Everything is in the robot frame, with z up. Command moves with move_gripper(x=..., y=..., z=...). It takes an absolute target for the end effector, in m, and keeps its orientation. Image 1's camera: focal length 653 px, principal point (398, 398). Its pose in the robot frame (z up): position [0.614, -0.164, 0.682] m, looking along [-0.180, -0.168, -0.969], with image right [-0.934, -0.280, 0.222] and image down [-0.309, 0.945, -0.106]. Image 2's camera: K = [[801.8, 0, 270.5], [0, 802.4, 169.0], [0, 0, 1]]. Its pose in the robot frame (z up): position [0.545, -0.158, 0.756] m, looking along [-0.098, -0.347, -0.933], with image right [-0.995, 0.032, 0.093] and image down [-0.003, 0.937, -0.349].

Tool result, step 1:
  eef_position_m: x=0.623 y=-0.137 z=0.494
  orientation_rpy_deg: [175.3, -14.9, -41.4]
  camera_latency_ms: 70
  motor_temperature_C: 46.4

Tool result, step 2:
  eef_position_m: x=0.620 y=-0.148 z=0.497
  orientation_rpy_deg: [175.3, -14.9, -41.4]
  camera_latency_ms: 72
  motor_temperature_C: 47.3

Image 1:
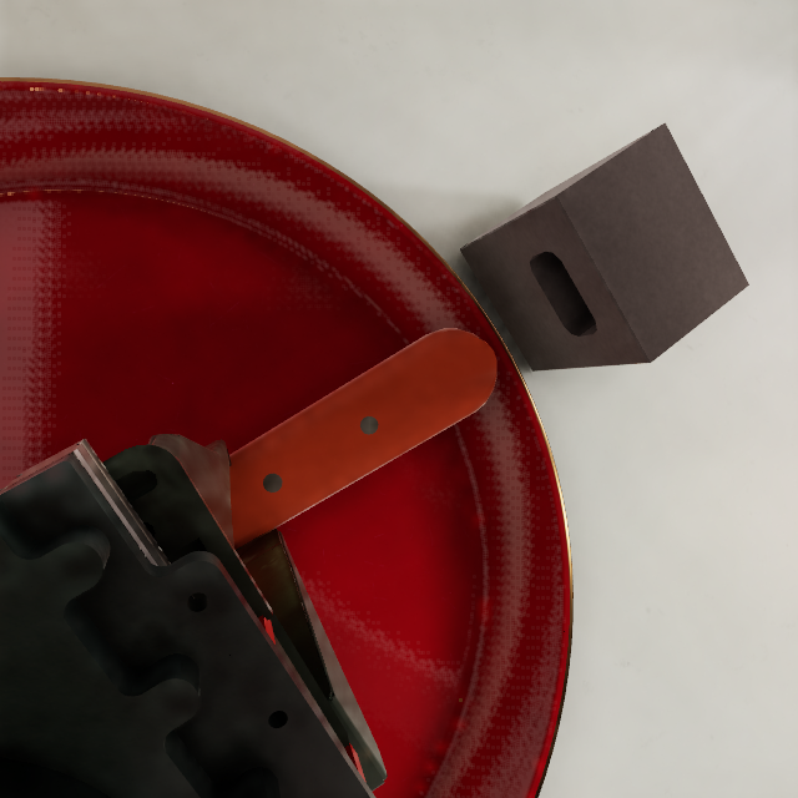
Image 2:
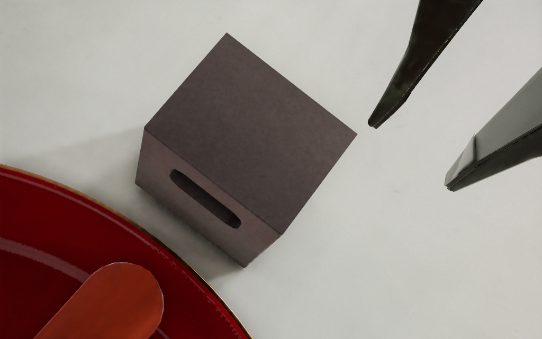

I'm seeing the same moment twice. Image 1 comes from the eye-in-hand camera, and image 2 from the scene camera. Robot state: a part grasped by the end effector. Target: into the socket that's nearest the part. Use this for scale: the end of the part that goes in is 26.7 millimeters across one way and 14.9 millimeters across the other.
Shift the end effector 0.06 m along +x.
move_gripper(x=0.680, y=-0.148, z=0.497)
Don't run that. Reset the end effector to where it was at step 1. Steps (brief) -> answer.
Now at x=0.620 y=-0.148 z=0.497
Move by x=0.003 y=0.011 z=-0.003
x: 0.620 + 0.003 = 0.623
y: -0.148 + 0.011 = -0.137
z: 0.497 - 0.003 = 0.494
Answer: move_gripper(x=0.623, y=-0.137, z=0.494)
